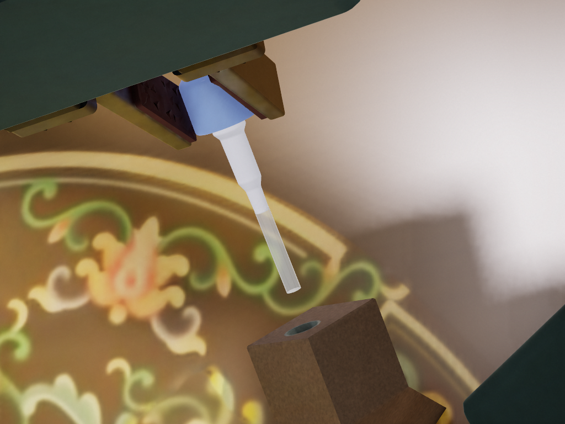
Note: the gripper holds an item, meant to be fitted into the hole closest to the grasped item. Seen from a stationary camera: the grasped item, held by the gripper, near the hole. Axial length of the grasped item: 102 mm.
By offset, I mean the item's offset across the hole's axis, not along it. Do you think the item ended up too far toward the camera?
Yes
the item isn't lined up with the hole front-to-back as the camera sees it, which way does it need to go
back, away from the camera
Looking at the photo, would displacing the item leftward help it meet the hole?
Yes
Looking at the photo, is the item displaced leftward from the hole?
No
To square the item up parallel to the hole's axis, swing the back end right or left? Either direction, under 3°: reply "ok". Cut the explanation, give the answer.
ok
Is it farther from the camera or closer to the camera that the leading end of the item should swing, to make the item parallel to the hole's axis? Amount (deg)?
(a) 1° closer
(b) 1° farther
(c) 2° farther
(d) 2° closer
d
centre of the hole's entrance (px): (302, 328)
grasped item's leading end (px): (293, 290)
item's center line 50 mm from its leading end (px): (235, 143)
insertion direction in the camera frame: [0.35, 0.92, 0.15]
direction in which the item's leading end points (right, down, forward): [0.36, 0.91, 0.19]
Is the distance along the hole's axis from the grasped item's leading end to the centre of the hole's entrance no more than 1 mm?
no
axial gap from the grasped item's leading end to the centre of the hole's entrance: 14.1 mm
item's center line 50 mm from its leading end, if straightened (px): (237, 142)
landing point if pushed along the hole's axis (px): (309, 331)
